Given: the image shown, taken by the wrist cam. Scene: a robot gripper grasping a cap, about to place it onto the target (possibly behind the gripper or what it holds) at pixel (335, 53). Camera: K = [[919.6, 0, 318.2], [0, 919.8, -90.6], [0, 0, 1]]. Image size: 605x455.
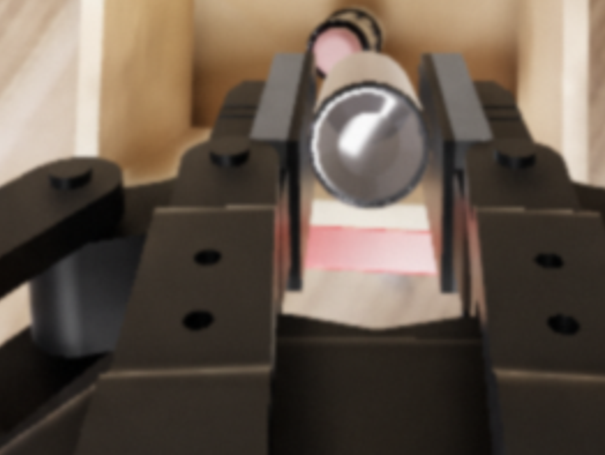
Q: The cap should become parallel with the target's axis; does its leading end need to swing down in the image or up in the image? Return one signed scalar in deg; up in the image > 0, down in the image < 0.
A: -0.5
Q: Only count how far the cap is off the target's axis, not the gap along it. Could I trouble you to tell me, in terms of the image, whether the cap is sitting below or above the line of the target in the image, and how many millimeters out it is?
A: Below, 7 mm
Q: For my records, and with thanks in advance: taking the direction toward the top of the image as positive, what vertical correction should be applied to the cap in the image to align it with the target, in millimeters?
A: +7 mm
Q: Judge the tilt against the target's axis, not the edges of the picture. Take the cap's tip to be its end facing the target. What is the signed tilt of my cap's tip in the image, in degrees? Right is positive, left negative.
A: -3.9°
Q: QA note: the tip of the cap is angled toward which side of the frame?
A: Left
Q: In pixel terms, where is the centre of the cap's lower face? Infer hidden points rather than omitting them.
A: (366, 97)
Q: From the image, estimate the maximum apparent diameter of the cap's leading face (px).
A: 92 px
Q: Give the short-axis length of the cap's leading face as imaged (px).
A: 90 px
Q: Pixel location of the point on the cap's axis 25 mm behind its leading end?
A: (367, 114)
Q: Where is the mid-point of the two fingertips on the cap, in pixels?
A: (367, 123)
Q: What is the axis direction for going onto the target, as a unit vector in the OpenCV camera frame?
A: [0.11, 0.09, 0.99]
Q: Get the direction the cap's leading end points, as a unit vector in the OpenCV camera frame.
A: [0.05, 0.08, 1.00]
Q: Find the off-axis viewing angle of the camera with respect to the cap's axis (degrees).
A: 7.0 deg
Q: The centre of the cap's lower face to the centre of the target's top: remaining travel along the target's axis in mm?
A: Can't tell exactly from nearly end-on: roughly 24 to 48 mm. A side view would help.
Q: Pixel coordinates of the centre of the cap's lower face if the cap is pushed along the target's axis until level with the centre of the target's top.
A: (374, 82)
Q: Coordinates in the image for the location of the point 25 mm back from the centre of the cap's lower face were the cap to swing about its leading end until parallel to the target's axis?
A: (358, 113)
